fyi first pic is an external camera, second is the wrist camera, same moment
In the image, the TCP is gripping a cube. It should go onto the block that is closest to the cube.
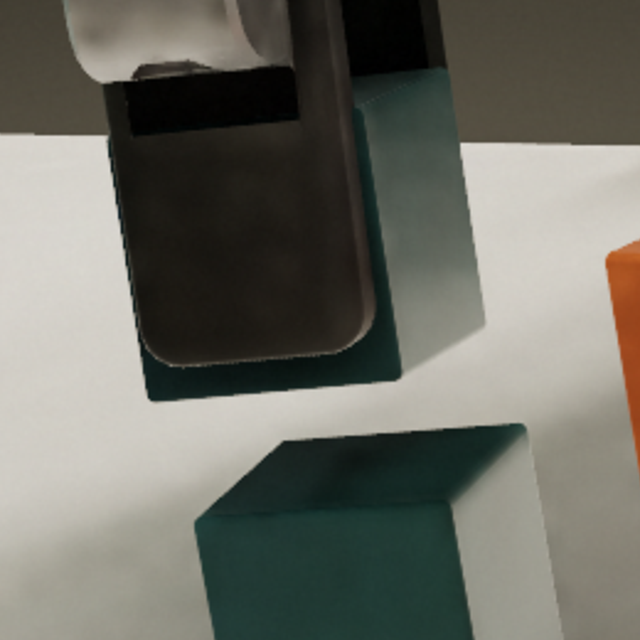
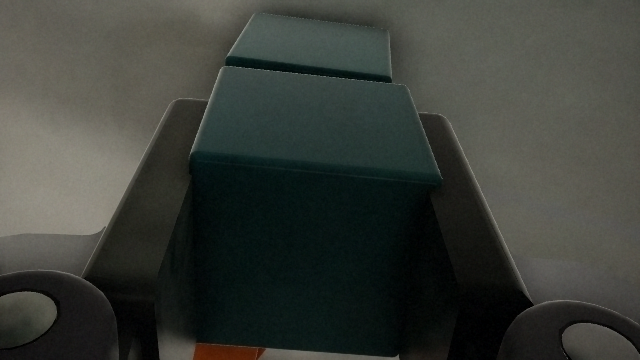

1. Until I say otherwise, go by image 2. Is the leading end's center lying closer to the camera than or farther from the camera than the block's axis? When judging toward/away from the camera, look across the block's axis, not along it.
closer
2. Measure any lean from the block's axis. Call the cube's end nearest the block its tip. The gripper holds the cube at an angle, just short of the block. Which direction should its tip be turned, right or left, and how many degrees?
Right, 5 degrees
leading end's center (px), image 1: (319, 367)
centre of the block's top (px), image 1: (361, 469)
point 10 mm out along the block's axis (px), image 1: (343, 367)
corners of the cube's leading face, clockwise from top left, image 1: (145, 405), (243, 352), (490, 329), (401, 382)
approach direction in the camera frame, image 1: [0.17, 0.95, 0.25]
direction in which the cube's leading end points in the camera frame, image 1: [0.15, 0.97, 0.16]
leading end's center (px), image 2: (305, 157)
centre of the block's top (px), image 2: (300, 142)
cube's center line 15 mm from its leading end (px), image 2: (305, 215)
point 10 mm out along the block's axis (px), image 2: (293, 173)
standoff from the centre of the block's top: 9.8 mm
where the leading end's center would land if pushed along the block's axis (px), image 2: (311, 127)
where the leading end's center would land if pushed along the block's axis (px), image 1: (337, 466)
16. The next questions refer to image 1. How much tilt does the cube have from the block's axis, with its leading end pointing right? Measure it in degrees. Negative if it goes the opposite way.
-1
